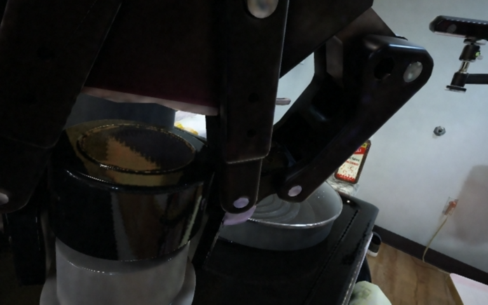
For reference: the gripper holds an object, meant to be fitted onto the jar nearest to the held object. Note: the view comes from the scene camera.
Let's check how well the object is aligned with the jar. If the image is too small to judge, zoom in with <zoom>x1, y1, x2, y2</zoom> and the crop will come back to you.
<zoom>0, 65, 240, 305</zoom>
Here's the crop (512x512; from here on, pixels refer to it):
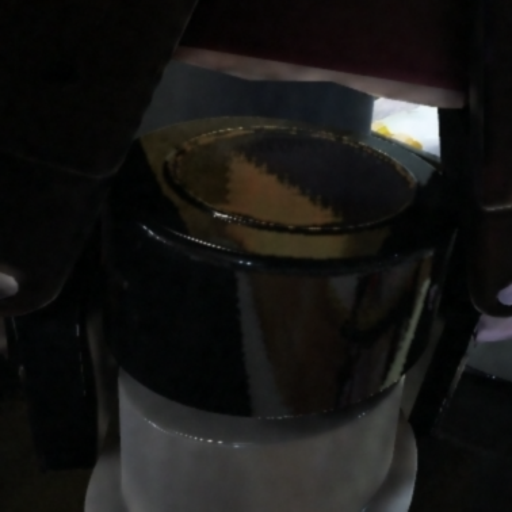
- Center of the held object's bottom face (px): [286, 301]
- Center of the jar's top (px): [276, 347]
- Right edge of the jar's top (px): [407, 343]
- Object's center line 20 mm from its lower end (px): [301, 183]
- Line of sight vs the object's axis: 53°
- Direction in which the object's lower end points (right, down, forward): [-0.26, 0.89, 0.38]
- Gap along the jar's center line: 6.3 mm
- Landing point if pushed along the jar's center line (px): [283, 337]
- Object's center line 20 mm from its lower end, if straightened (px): [294, 177]
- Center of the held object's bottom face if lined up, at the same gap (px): [279, 311]
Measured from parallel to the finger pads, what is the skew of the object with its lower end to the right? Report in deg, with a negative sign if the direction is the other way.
1
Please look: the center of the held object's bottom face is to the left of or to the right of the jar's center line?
Right
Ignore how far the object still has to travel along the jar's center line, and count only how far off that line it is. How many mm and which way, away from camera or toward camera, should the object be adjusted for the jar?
2.5 mm toward the camera.
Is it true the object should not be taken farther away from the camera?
Yes
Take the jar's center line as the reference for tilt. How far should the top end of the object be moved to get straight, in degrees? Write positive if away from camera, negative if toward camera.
+6°
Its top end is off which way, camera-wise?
Toward the camera.
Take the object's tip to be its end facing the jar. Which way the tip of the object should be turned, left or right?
It should be turned to the right.
